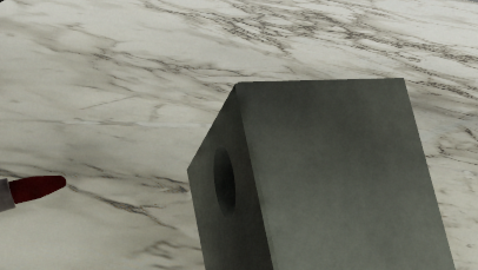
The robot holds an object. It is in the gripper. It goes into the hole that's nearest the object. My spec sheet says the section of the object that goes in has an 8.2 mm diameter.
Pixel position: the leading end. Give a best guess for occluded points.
(66, 180)
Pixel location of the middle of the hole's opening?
(224, 182)
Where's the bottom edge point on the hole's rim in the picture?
(228, 219)
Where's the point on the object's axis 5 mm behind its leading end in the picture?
(27, 189)
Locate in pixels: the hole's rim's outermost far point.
(214, 182)
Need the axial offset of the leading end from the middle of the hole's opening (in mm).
23 mm
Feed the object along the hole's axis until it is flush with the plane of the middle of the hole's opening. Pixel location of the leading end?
(221, 165)
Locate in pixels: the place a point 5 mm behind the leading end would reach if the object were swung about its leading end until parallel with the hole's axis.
(26, 184)
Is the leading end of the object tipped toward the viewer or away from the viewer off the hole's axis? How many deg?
Toward, 5.2 degrees
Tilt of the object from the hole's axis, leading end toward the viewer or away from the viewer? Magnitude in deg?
Toward, 5.2 degrees
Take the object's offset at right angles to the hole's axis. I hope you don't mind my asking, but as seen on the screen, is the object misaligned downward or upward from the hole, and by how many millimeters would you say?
Upward, 3 mm
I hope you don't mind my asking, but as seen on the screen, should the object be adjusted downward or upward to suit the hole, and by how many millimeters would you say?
Downward, 3 mm
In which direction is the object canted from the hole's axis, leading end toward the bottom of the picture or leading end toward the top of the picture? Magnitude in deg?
Up, 8.6 degrees
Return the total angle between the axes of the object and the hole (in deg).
10.0 degrees
